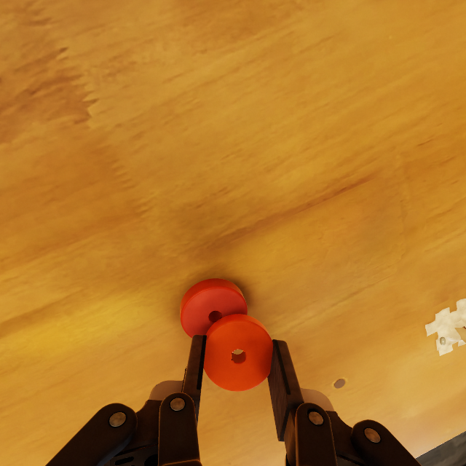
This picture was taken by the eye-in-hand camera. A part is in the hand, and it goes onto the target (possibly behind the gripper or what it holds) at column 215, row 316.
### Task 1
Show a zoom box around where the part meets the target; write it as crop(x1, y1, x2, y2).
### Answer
crop(160, 240, 320, 400)
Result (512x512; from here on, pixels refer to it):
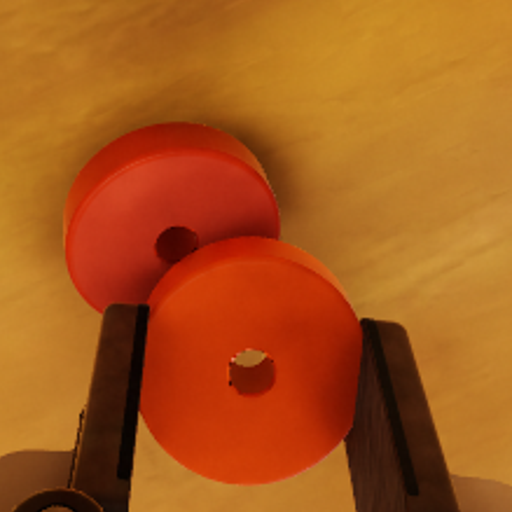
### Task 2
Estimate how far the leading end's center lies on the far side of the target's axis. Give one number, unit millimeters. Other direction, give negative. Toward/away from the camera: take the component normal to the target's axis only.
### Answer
+15.5
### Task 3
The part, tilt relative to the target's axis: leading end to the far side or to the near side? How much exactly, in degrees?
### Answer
far side, 19 degrees
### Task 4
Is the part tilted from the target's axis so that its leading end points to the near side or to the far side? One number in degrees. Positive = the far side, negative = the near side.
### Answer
+19
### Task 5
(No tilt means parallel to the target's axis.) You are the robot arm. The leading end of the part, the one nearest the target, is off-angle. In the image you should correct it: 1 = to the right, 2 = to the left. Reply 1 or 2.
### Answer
2
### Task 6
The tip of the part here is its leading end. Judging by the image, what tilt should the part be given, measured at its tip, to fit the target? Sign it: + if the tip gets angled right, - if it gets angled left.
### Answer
-5°
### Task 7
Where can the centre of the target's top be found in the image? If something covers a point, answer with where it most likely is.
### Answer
(176, 244)
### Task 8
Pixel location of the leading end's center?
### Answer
(247, 344)
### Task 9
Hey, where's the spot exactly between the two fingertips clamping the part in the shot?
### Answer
(248, 354)
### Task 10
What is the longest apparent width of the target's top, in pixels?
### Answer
220 px
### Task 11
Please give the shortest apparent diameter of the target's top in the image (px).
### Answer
178 px
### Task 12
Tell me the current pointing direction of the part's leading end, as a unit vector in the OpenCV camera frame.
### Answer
[-0.05, -0.05, 1.00]
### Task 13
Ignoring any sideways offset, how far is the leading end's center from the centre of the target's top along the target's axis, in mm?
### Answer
10.2 mm
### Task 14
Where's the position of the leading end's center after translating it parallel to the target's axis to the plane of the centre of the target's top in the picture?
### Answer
(234, 302)
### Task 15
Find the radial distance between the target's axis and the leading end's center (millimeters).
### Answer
17.0 mm
